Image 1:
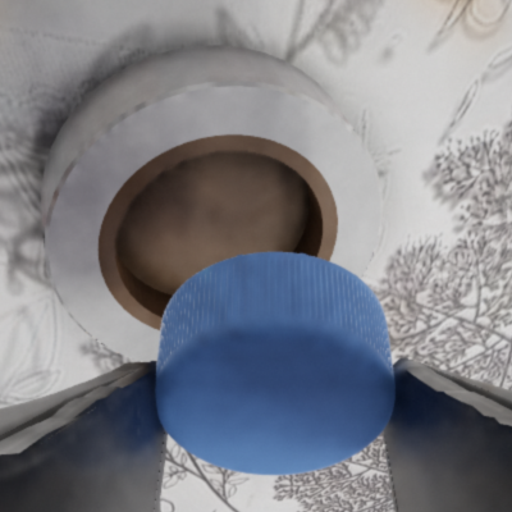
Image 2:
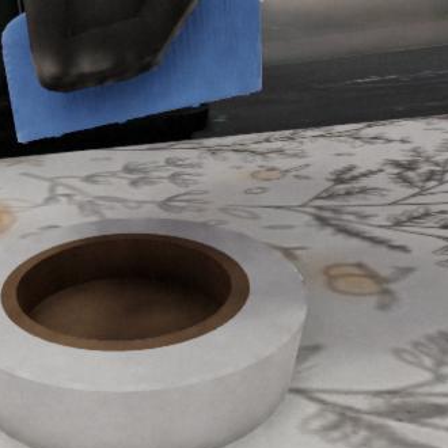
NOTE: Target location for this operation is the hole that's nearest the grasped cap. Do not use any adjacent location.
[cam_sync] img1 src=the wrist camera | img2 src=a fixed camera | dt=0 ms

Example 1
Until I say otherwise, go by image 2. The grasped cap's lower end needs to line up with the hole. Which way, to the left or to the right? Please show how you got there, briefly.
Leading end at (133, 119), hole at (120, 282)
Gap along the axis ≈ 26.0 mm
Pushed straight in, it lands at (132, 288)
Its miss has a component of 12.6 px to the right
Scale that way ≈ 6.04 px/mm
Offset = 12.6 / 6.04 = 2.1 mm
=> left

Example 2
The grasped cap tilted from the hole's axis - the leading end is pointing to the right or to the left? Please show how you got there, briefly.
Leading end at (133, 119)
10 mm back along its center line: (125, 36)
If it were straight, that would be at (134, 34)
The difference has a component of 9.2 px to the left
At about 7.96 px/mm, that's 9.2 / 7.96 = 1.2 mm
Its rear end leans asin(1.2 / 10) = 7° that way, so its leading end points to the right
=> right

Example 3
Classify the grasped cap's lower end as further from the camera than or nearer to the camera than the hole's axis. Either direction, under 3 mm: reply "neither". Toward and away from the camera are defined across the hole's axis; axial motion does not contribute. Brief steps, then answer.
Image 2: leading end at (133, 119), hole at (120, 282)
Image 1: leading end at (273, 335), hole at (221, 245)
Let g be the gap along the axis, d the offset away from image 2's camera, and s the offset to the right in image 2
s ≈ 2.1 mm
In image 2 it looks 22.0 mm out along the axis: 0.89 g + 0.47 d - 0.01 s = 22.0
In image 1 it looks 2.8 mm across the axis (right is positive): -0.93 d + 0.37 s = 2.8
Solving: g = 25.9 mm, d = -2.2 mm
=> neither

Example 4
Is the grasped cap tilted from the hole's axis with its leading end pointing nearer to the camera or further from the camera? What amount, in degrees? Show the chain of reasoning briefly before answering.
If it were straight, the grasped cap would be seen about 77° from end-on
It's seen about 90° from end-on
Its rear end leans 90 - 77 = 13° further from the camera, so its leading end points nearer to the camera
=> nearer, 13°
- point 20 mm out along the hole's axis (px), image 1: (248, 320)
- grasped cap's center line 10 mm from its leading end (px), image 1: (274, 388)
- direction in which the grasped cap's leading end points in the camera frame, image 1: [-0.01, -0.71, 0.71]
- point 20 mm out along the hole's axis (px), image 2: (119, 161)
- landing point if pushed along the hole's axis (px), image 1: (235, 235)
